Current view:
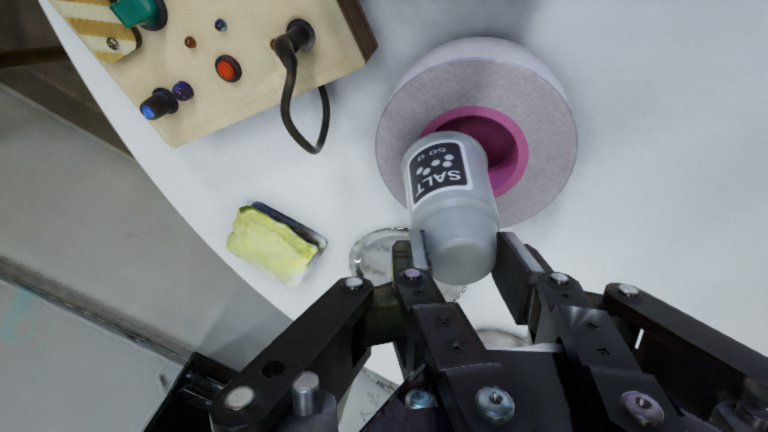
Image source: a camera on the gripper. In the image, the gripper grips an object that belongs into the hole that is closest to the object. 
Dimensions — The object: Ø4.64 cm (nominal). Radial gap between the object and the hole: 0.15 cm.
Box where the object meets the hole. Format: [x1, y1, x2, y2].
[290, 90, 570, 370]
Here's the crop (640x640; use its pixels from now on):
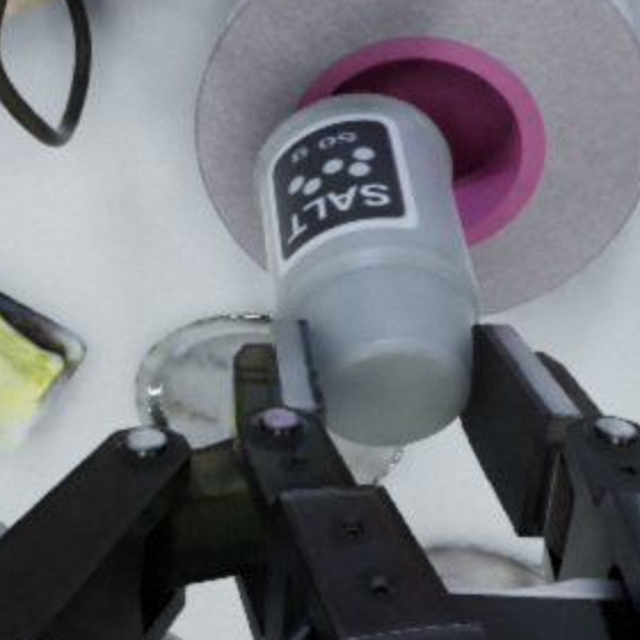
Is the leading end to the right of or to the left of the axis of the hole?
left
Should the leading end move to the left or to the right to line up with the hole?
right
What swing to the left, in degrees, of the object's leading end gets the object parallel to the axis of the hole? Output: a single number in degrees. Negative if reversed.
-11
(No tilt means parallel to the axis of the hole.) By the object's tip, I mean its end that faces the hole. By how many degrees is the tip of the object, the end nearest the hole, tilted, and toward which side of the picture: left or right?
11° to the left
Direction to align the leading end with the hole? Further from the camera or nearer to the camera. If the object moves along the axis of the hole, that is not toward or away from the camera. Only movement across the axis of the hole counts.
nearer
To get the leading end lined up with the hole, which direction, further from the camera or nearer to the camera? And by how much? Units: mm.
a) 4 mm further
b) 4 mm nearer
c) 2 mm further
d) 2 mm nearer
b
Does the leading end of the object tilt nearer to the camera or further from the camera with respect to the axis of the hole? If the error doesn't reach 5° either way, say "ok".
ok
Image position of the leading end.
(350, 176)
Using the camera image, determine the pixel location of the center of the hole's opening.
(411, 156)
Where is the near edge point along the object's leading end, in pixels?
(361, 89)
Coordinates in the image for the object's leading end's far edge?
(341, 252)
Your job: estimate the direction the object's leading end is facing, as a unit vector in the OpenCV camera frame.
[0.01, -0.66, 0.75]
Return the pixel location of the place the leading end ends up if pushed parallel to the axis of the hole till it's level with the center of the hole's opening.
(352, 165)
